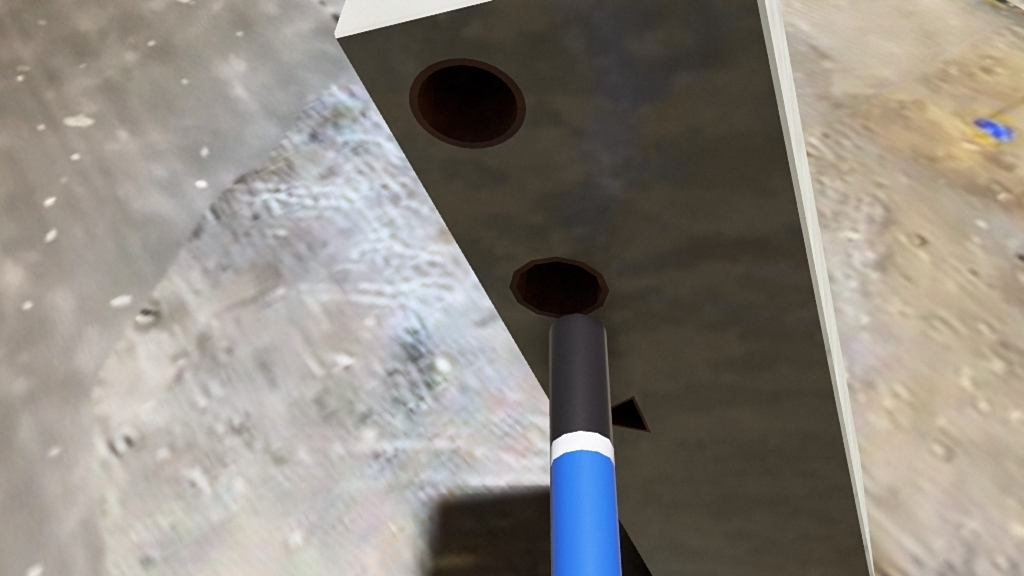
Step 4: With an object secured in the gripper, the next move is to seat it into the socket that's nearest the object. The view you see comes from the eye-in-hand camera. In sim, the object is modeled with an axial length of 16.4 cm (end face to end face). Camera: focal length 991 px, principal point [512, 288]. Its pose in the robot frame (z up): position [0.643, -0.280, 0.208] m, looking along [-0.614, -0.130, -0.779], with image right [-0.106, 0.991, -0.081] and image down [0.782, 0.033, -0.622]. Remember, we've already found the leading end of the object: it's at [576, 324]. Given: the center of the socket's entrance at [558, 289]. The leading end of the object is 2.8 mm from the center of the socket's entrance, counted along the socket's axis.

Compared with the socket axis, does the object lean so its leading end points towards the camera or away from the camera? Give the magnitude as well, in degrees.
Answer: away, 6°
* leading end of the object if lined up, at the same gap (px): [557, 305]
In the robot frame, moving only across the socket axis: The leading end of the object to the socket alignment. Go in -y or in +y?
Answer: -y
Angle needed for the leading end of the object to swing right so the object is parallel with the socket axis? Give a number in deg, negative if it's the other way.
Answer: 5
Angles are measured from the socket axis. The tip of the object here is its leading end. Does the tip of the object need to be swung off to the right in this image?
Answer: Yes.
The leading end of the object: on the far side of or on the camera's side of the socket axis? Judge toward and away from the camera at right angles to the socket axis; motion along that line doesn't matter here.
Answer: far side
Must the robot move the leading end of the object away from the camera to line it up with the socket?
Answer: no
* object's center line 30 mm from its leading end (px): [584, 524]
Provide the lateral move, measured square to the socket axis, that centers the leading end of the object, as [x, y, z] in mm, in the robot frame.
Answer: [0.0, -2.4, 3.9]
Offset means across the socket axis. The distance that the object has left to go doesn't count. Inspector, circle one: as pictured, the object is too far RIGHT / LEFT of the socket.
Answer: Right
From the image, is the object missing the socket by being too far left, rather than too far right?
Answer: No
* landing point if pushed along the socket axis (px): [578, 307]
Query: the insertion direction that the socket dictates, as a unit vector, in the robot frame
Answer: [-1.00, 0.00, 0.00]
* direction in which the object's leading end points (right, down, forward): [0.02, -0.72, 0.69]
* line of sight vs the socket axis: 52°
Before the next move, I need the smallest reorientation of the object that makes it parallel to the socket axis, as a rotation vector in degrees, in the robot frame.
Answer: [0, 5, -6]
